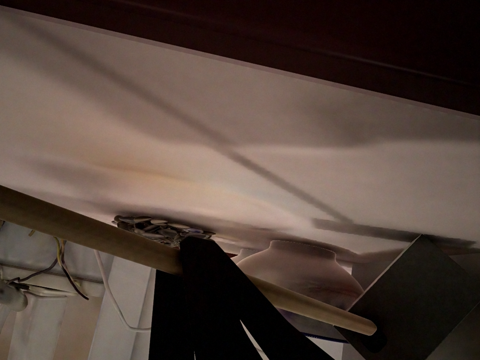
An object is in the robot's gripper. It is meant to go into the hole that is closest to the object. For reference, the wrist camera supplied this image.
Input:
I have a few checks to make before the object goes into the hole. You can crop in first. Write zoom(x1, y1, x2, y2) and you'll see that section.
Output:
zoom(320, 260, 420, 360)
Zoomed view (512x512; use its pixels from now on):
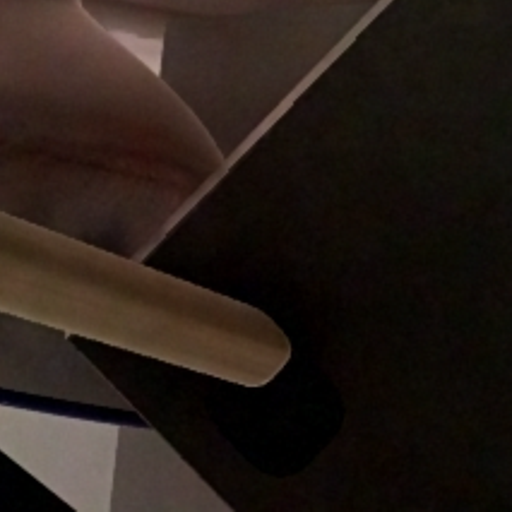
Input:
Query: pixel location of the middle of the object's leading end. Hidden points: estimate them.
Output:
(258, 349)
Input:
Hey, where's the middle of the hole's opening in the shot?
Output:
(275, 405)
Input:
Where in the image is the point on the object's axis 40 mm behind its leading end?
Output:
(89, 291)
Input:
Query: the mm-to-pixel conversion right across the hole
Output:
10.1
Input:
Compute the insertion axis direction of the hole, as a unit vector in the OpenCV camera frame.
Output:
[0.21, 0.28, 0.94]
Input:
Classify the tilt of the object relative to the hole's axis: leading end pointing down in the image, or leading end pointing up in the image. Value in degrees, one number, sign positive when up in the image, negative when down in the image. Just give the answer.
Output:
-9.3
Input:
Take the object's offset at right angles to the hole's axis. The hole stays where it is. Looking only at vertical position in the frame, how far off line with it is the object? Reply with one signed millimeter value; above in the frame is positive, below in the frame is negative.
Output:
+5.6 mm
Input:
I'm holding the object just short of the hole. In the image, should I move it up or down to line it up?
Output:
down
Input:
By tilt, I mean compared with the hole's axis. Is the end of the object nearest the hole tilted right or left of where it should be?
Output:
right
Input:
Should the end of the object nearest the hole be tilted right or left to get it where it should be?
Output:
left
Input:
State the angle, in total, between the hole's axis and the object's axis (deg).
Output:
27.1°
